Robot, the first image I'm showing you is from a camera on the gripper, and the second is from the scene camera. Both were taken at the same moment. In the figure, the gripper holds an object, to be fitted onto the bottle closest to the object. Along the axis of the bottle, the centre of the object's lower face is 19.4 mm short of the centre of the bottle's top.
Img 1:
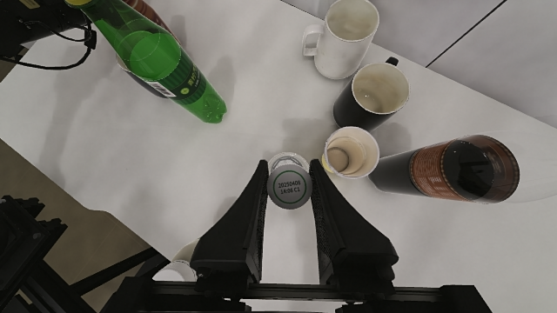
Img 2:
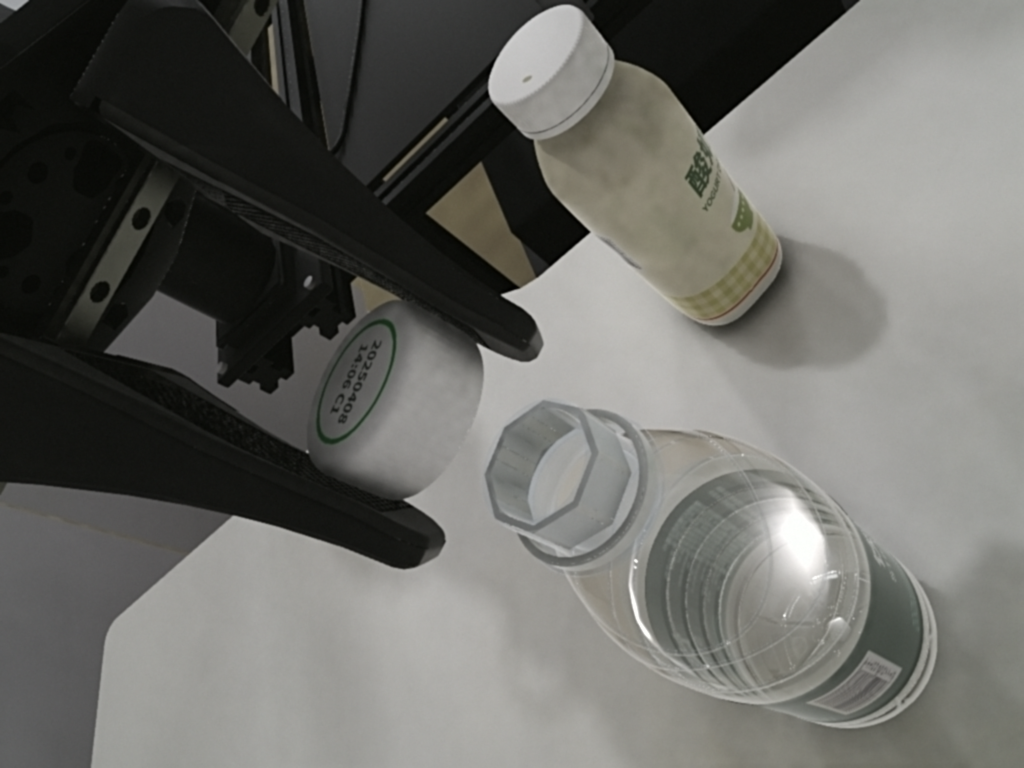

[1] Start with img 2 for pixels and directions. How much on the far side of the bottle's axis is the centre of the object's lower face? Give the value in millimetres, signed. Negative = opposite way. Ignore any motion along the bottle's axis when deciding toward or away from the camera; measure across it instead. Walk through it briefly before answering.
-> Leading end at (424, 414), bottle at (535, 462)
Gap along the axis ≈ 19.4 mm
Pushed straight on, it lands at (496, 452)
Its miss has a component of 38.8 px further from the camera
Scale that way ≈ 3.86 px/mm
Offset = 38.8 / 3.86 = 10.1 mm
So: +10.1

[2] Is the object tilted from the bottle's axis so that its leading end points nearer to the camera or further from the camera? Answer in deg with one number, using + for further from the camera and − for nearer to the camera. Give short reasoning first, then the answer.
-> Leading end at (424, 414)
10 mm back along its center line: (376, 390)
If it were straight, that would be at (381, 391)
The difference has a component of 5.2 px further from the camera
At about 3.43 px/mm, that's 5.2 / 3.43 = 1.5 mm
Its back end leans asin(1.5 / 10) = 9° that way, so its leading end points nearer to the camera
So: -9
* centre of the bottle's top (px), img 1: (286, 171)
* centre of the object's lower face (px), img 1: (289, 183)
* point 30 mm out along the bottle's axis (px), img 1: (286, 169)
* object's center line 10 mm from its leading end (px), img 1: (289, 186)
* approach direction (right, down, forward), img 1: [0.06, 0.15, 0.99]
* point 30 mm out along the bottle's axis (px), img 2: (416, 397)
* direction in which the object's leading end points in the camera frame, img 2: [0.72, 0.41, 0.55]
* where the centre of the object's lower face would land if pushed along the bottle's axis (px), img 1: (289, 183)

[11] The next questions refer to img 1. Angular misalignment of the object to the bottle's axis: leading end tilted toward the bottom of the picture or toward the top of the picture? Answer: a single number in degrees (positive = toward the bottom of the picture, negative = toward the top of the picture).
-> -9

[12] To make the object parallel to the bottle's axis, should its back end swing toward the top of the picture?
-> yes
